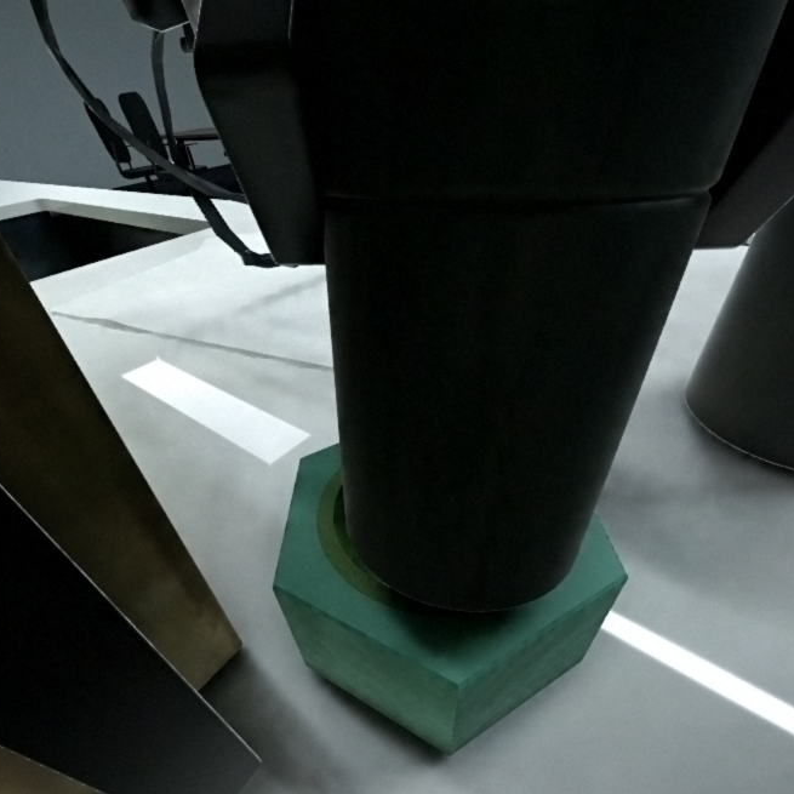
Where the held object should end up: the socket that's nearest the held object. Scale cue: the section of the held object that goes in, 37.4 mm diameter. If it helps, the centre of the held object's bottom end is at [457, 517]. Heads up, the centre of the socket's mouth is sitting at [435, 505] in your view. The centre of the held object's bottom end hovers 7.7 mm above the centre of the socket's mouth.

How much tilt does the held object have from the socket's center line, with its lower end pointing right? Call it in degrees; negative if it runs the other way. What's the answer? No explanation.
-3
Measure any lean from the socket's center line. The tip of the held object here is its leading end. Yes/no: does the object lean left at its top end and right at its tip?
no
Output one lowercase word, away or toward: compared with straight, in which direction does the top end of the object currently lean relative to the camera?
away
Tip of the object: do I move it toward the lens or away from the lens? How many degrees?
Away from the lens, 7°
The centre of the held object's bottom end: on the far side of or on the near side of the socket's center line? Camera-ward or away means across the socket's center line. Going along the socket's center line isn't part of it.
near side
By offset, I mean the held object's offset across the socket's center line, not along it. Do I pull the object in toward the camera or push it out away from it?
Push it out away from the camera, 9.6 mm.
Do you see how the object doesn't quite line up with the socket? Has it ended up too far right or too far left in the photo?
It's ended up too far right.
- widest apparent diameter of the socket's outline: 212 px
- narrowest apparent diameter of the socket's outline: 156 px
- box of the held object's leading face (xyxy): [346, 455, 577, 614]
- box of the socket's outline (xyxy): [333, 440, 544, 598]
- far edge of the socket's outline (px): [439, 440]
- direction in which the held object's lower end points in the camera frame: [0.03, 0.81, 0.58]
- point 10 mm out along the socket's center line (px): [436, 468]
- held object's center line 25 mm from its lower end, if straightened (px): [466, 390]
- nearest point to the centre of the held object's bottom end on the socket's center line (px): [435, 477]
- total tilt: 7 deg
